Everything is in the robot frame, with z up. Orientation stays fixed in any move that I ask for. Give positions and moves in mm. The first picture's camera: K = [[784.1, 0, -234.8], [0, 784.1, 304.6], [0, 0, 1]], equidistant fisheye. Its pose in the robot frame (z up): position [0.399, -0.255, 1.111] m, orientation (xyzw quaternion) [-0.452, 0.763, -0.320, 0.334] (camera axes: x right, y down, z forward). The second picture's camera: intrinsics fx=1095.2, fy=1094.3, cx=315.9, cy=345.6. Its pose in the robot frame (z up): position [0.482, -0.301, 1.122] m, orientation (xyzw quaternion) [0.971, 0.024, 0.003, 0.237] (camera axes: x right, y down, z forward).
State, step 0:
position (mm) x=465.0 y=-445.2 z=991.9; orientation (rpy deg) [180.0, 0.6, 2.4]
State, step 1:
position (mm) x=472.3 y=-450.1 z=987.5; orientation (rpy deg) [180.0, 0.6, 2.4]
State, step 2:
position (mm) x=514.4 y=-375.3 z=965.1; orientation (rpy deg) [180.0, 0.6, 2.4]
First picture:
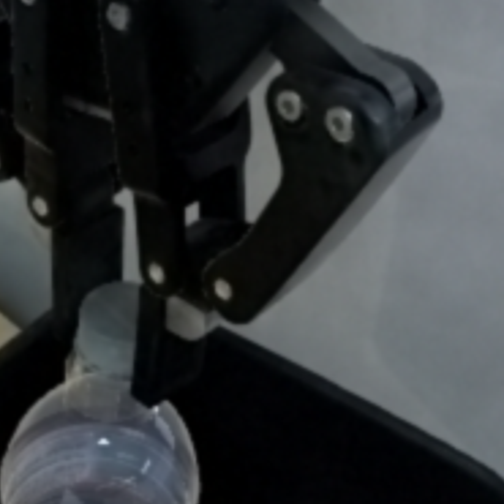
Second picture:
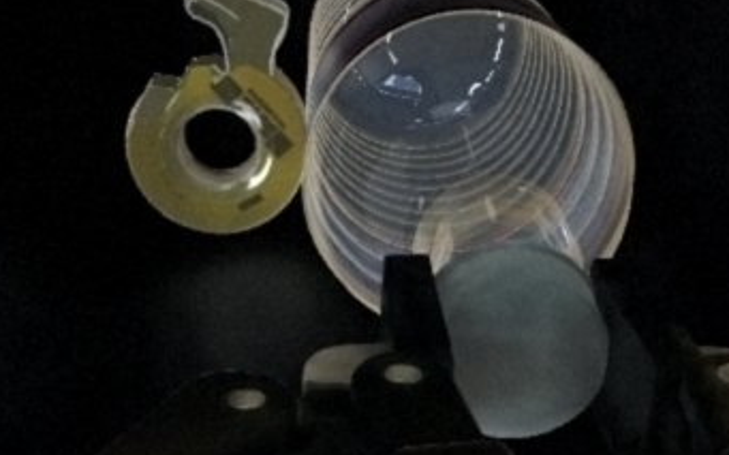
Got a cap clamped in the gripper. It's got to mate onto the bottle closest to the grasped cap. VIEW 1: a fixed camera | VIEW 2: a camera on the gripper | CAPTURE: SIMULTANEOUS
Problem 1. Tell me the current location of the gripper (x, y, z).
x=514.4 y=-375.3 z=965.1
